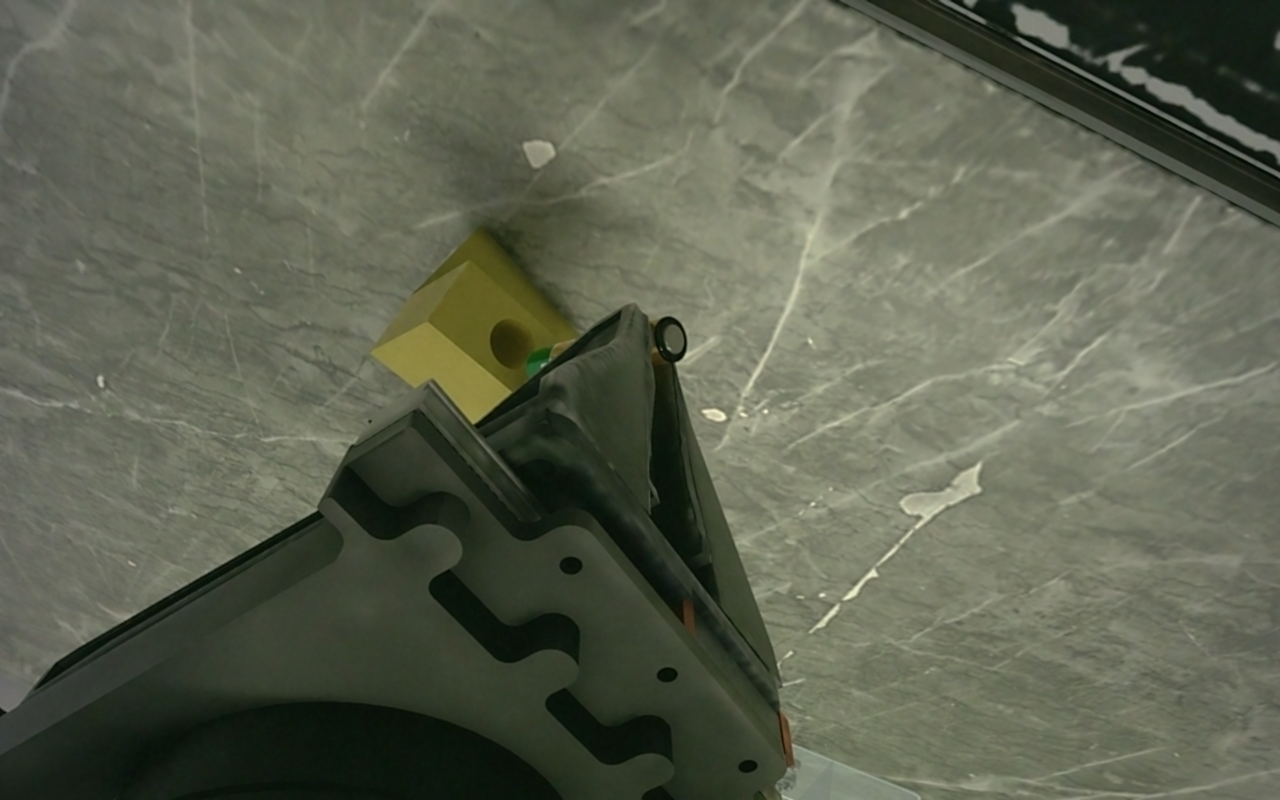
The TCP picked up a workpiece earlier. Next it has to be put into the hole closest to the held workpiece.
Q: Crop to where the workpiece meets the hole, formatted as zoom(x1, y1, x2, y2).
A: zoom(430, 290, 620, 480)
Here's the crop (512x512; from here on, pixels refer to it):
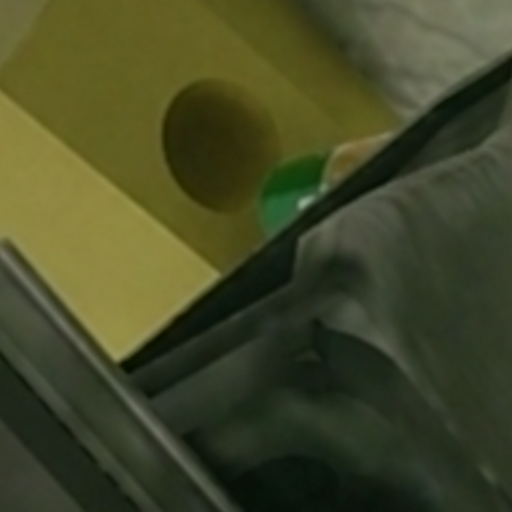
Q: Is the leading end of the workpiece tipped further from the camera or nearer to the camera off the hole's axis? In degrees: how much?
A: 7° nearer
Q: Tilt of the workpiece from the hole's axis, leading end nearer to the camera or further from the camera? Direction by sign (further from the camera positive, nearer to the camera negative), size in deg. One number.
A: -7
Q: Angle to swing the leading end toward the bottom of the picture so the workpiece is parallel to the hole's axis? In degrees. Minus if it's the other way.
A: 5
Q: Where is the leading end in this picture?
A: (291,214)
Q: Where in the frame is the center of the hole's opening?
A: (222,145)
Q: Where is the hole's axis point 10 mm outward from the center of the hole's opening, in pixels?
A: (279,122)
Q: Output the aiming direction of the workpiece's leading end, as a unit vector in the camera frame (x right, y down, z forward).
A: [-0.74, 0.12, 0.66]
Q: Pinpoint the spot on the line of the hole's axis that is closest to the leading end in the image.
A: (266,127)
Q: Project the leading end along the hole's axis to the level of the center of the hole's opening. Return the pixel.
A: (247,230)
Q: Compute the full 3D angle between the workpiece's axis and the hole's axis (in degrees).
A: 8
